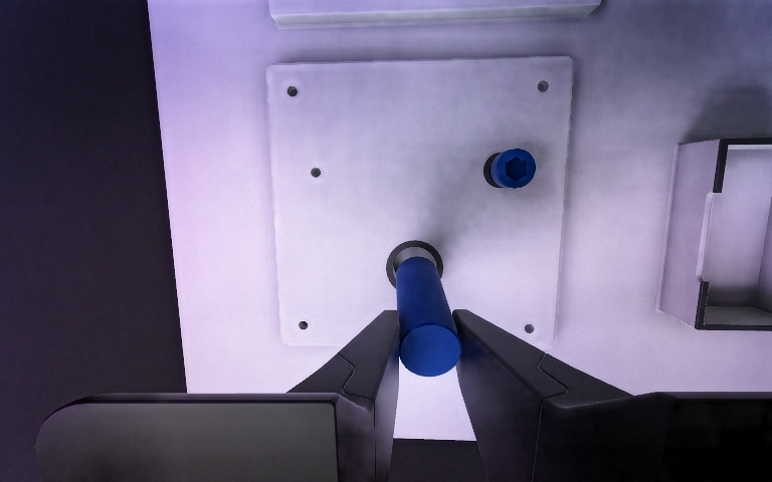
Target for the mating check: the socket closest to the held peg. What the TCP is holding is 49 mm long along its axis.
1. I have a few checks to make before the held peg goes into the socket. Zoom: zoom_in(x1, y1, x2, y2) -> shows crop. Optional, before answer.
zoom_in(310, 210, 480, 380)
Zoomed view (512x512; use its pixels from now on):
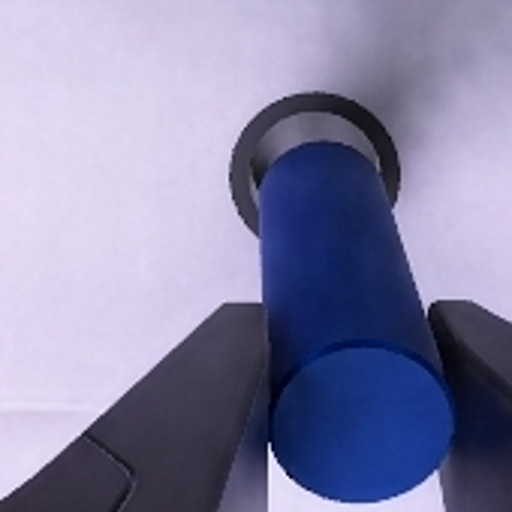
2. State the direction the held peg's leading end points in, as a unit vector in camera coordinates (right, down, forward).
[0.01, -0.30, 0.95]
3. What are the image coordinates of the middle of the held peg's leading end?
[321, 199]
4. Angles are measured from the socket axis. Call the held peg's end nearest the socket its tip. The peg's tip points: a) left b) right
a
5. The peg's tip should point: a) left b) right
b
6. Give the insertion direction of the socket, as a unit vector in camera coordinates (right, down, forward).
[0.06, -0.16, 0.99]
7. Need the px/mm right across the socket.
7.7
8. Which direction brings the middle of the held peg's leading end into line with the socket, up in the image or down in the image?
up
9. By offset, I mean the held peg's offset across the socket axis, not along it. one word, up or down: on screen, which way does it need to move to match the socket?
up
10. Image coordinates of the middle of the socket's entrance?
[314, 176]
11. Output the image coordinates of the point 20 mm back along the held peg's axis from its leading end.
[334, 270]
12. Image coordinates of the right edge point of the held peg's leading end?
[384, 199]
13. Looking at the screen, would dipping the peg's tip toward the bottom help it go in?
Yes
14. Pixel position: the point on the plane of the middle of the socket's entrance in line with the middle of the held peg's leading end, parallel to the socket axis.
[320, 192]
